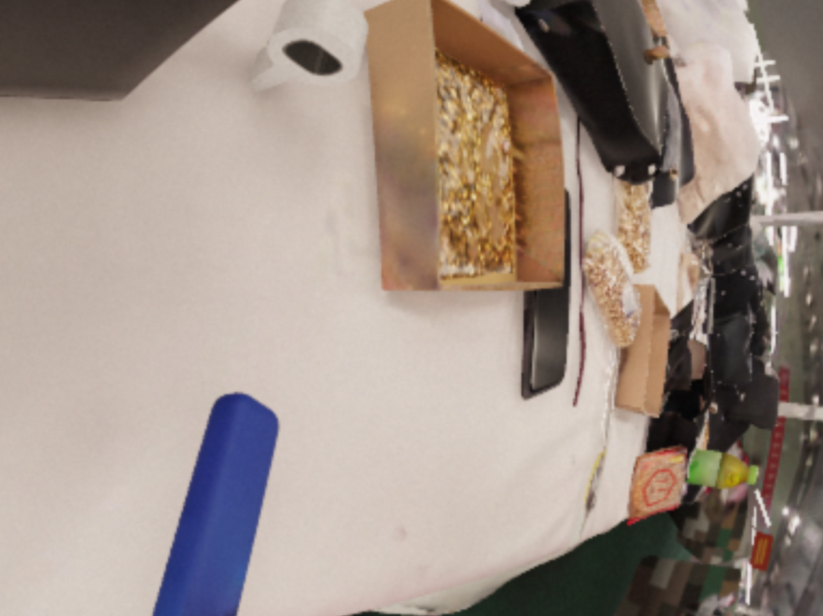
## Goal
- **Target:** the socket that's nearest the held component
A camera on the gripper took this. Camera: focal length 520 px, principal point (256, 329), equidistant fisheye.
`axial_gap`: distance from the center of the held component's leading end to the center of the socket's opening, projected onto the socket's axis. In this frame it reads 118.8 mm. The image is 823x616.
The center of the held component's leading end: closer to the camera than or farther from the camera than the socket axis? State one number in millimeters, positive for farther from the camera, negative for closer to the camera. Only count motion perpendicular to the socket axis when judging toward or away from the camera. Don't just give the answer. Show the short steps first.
Leading end at (249, 401), socket at (312, 58)
Gap along the axis ≈ 118.8 mm
Pushed straight in, it lands at (341, 54)
Its miss has a component of 11.7 px closer to the camera
Scale that way ≈ 1.7 px/mm
Offset = 11.7 / 1.7 = 6.9 mm
Final answer: -6.9
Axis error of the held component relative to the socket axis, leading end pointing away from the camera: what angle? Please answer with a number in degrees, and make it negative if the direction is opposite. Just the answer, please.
29
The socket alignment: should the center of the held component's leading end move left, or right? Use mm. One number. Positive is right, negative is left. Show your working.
Leading end at (249, 401), socket at (312, 58)
Gap along the axis ≈ 118.8 mm
Pushed straight in, it lands at (341, 54)
Its miss has a component of 26.8 px right
Scale that way ≈ 2.89 px/mm
Offset = 26.8 / 2.89 = 9.3 mm
Final answer: -9.3
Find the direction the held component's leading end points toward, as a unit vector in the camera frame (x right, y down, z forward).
[0.21, -0.79, 0.58]
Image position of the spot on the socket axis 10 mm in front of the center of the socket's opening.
(306, 79)
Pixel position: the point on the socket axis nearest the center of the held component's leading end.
(218, 392)
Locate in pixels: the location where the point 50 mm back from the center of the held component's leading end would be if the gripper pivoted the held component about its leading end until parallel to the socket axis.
(204, 566)
